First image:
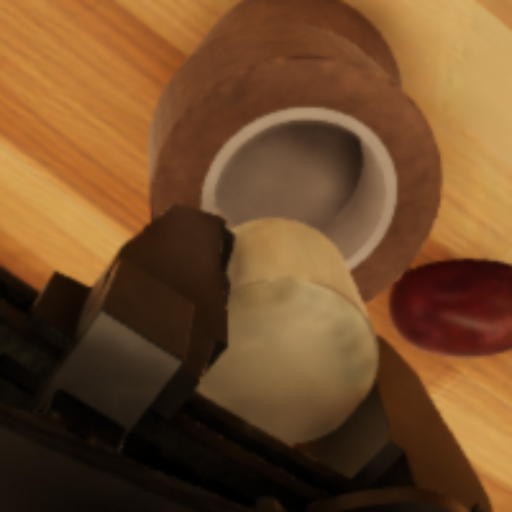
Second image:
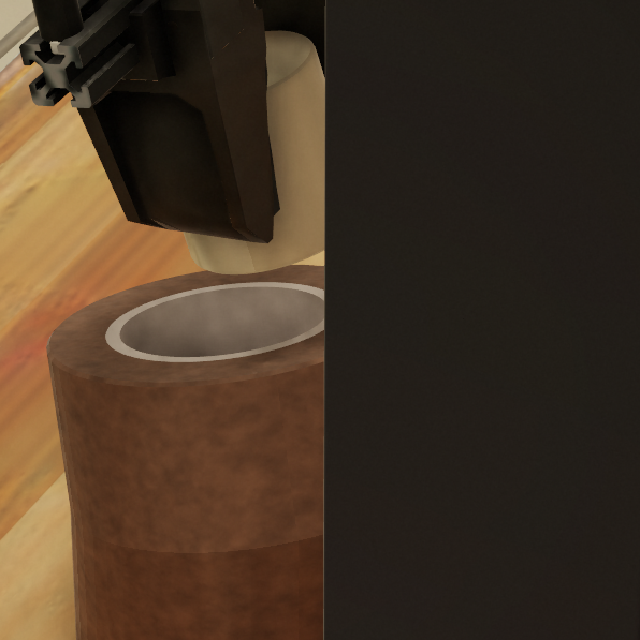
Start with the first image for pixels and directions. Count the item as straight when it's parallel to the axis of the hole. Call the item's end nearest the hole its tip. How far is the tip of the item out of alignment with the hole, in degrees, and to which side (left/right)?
2 degrees, right

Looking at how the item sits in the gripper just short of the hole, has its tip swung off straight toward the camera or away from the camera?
Its tip has swung 11° away from the camera.

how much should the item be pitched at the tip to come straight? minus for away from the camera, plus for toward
+11°

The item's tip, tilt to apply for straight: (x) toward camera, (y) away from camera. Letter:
x

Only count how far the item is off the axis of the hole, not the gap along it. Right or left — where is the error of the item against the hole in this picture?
Left

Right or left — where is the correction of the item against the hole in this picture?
Right

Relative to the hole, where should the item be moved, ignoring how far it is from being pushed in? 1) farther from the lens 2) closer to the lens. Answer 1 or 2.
2

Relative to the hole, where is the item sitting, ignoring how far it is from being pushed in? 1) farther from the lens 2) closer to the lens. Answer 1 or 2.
1
